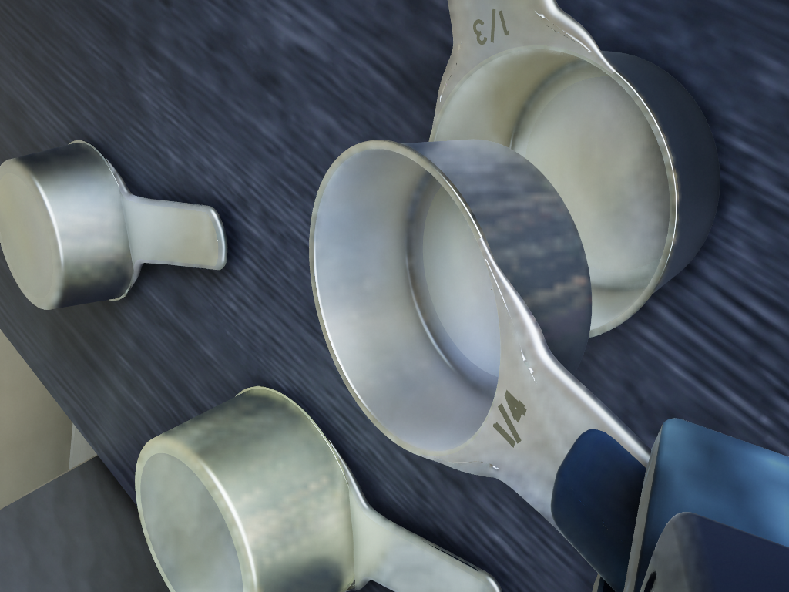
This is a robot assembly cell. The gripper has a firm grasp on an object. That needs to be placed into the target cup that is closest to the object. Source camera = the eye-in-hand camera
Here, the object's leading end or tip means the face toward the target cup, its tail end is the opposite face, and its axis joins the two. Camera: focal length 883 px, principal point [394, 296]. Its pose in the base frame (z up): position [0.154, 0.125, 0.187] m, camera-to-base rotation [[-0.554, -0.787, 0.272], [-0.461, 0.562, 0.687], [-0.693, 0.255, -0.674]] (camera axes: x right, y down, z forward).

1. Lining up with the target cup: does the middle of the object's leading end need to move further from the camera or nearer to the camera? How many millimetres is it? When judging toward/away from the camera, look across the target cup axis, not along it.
further, 0.6 mm
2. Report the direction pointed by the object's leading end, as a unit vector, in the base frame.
[-0.11, -0.12, -0.99]
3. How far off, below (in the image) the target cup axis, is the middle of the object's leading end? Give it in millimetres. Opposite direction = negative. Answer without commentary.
+12.3
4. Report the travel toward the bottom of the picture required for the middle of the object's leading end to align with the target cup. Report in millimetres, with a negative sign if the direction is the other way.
-12.3
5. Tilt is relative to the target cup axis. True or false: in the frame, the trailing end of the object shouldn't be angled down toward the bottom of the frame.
False
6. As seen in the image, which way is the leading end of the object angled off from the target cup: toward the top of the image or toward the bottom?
bottom
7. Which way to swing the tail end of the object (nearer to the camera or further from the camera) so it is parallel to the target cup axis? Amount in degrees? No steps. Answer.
nearer, 9°
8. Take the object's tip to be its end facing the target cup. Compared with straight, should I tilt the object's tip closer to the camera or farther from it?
Farther from the camera.
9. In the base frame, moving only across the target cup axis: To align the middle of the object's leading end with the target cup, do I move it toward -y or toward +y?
-y
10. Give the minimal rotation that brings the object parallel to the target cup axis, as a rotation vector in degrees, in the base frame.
[7, -7, 0]
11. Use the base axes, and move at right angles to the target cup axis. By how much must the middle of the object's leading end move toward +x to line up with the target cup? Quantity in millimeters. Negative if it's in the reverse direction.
+11.5
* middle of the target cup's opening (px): [536, 197]
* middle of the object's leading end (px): [492, 274]
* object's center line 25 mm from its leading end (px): [393, 303]
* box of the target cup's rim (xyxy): [430, 50, 668, 333]
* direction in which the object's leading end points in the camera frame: [0.80, -0.23, 0.55]
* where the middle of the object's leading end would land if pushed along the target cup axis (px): [556, 250]
